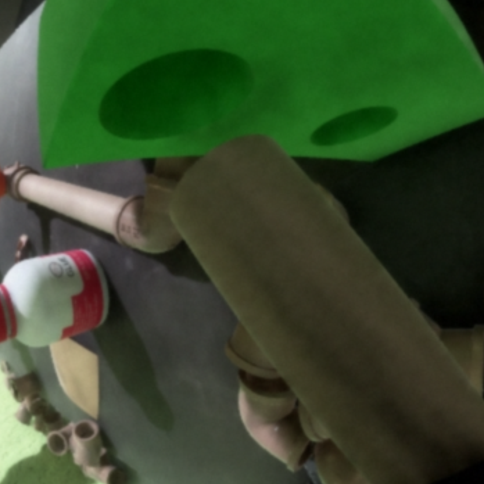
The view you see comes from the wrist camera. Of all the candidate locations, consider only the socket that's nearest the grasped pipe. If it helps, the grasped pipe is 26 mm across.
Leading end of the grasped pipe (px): [226, 183]
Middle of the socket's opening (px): [177, 100]
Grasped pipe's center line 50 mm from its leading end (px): [386, 390]
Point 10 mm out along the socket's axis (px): [189, 147]

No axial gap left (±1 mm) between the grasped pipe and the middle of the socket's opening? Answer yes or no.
No
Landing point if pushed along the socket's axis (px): [207, 117]

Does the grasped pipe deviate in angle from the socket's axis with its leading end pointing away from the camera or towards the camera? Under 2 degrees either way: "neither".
Away

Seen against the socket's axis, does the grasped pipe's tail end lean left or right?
Right

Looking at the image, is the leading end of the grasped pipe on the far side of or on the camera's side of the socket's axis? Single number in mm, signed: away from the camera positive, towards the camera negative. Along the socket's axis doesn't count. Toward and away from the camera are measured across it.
11

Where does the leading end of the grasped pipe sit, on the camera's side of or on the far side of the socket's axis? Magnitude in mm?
Far side, 11 mm

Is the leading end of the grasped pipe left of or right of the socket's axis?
Right
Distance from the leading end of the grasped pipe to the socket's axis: 12 mm
